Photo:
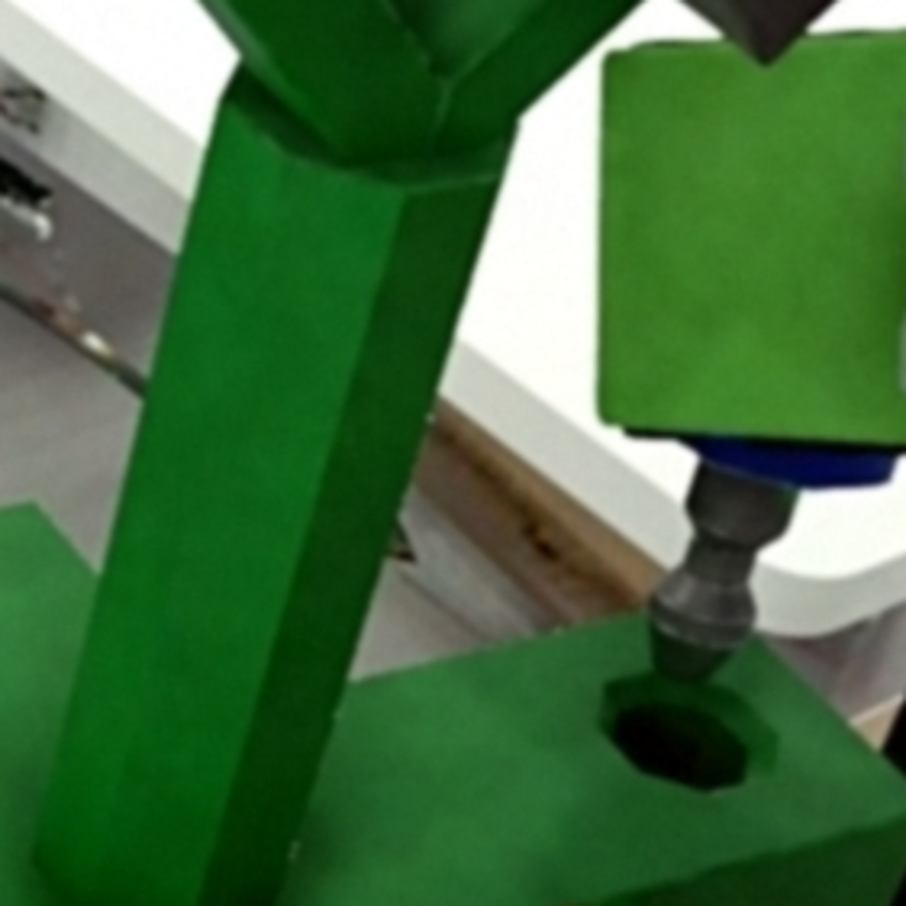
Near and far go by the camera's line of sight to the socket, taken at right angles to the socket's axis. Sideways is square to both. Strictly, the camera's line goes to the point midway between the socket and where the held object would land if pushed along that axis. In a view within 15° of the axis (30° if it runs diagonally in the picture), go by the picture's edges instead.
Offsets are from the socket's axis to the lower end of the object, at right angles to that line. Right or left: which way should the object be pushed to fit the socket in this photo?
It should be pushed to the right.

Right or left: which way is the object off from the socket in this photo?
It's off to the left.

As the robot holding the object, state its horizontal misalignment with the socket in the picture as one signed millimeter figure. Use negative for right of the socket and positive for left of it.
+2 mm

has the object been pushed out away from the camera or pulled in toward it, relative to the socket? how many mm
pushed out away from the camera, 2 mm

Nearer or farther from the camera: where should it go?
nearer

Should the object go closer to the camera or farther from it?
Closer

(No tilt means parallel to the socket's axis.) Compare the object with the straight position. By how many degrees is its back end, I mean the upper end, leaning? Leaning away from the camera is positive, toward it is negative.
+13°

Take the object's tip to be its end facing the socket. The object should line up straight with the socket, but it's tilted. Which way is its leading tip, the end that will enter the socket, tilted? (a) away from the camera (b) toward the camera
b

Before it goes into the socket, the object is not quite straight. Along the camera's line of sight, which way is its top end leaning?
Away from the camera
